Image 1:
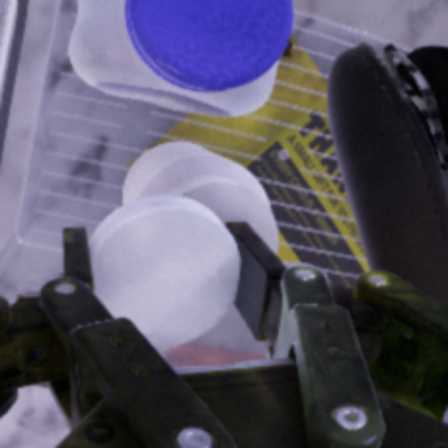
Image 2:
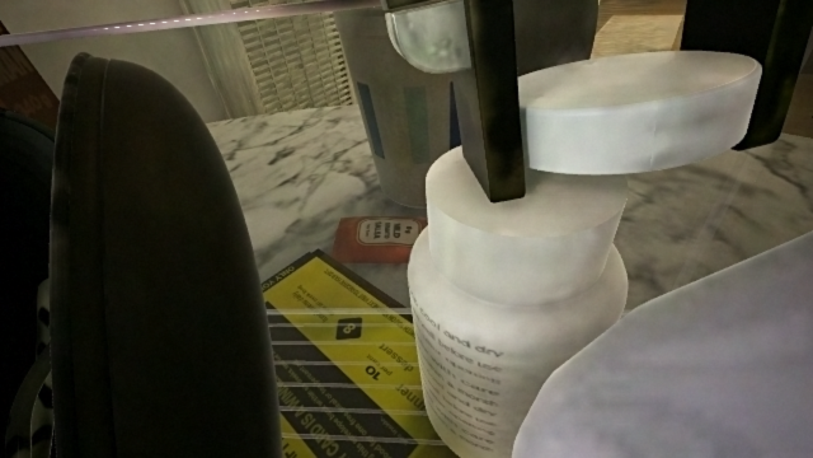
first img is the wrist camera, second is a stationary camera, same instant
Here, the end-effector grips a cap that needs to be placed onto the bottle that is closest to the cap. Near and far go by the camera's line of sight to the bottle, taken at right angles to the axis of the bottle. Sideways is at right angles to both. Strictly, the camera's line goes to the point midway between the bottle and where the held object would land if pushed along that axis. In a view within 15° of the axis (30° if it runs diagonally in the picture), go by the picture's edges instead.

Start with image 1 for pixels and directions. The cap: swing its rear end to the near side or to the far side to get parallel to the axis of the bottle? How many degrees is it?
Near side, 10 degrees
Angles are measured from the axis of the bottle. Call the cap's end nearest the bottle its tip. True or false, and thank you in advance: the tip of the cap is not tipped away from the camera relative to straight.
True
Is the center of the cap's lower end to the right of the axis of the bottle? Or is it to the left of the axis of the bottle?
Left
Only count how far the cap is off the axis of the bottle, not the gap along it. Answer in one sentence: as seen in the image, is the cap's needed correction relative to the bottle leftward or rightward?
Its needed correction is rightward.
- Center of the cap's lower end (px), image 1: (158,266)
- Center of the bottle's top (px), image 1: (218,246)
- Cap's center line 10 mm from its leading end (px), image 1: (164,281)
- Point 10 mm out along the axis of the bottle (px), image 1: (225,254)
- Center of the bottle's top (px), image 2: (520,176)
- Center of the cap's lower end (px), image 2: (603,131)
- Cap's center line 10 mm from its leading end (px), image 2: (606,83)
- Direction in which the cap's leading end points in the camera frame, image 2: [0.20, 0.86, 0.48]
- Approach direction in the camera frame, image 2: [0.10, 0.78, 0.61]
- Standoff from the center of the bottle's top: 5.1 mm
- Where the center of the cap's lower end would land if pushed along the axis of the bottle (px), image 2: (598,152)
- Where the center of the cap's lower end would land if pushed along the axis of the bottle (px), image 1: (156,261)
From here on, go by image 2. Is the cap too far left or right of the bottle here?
right
